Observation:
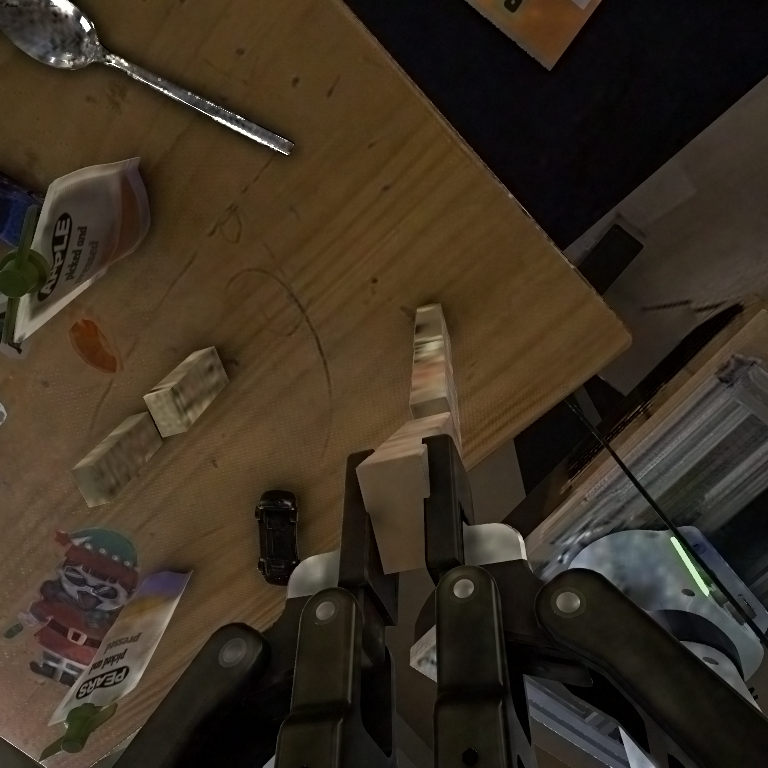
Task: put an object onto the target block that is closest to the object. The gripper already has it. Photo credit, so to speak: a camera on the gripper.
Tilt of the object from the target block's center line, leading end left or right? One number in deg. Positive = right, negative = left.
+6

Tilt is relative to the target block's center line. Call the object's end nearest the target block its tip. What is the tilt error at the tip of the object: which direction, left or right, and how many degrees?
Right, 6°

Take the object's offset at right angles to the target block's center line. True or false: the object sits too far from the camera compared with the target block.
False

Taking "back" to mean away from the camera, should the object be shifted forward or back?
back

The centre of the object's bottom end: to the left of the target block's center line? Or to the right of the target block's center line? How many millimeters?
0.5 mm right

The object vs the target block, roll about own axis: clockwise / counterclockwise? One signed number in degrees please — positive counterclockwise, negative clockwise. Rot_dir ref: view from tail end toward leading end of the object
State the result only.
0

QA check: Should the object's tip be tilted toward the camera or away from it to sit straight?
The tip should be tilted 18° toward the camera.

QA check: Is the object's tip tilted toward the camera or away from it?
The tip is tilted 18° away from the camera.

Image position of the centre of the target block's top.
(435, 429)

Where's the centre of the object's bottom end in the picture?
(437, 452)

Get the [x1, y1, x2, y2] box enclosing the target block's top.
[408, 395, 462, 461]

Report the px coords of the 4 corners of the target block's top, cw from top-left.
(408, 405), (446, 395), (462, 452), (425, 461)

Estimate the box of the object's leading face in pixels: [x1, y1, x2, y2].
[406, 411, 468, 493]

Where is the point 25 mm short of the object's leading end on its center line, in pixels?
(428, 467)

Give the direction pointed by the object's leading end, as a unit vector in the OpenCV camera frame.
[0.18, -0.07, 0.98]

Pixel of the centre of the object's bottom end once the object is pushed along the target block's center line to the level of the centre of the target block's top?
(437, 409)

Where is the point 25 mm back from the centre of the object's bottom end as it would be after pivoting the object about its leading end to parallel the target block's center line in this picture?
(437, 491)

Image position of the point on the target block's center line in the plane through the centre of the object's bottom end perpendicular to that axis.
(435, 474)
